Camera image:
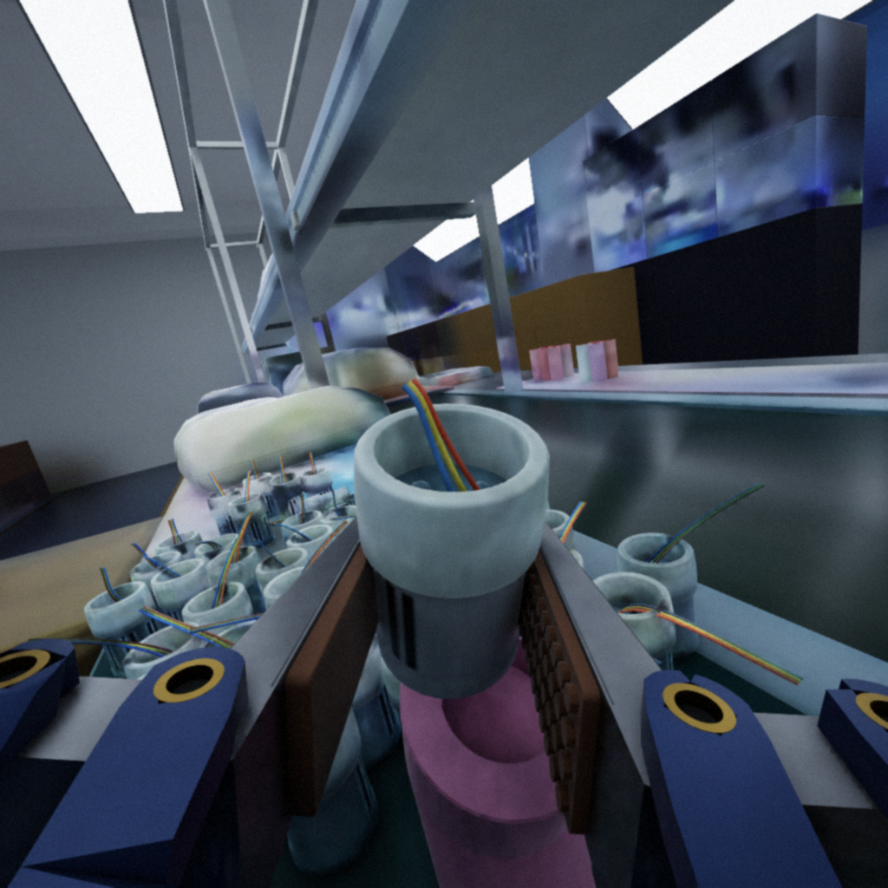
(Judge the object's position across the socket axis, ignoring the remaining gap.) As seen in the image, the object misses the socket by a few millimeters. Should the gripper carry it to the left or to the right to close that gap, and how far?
To the right, 15.1 mm
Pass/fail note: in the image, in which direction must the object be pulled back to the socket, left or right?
Right
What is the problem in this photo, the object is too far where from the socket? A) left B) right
A
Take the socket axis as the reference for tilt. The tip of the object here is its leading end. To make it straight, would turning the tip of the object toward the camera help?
No
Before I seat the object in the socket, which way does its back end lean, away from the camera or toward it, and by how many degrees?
Away from the camera, by 3 degrees.
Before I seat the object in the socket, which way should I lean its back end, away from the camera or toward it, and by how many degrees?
Toward the camera, by 3 degrees.
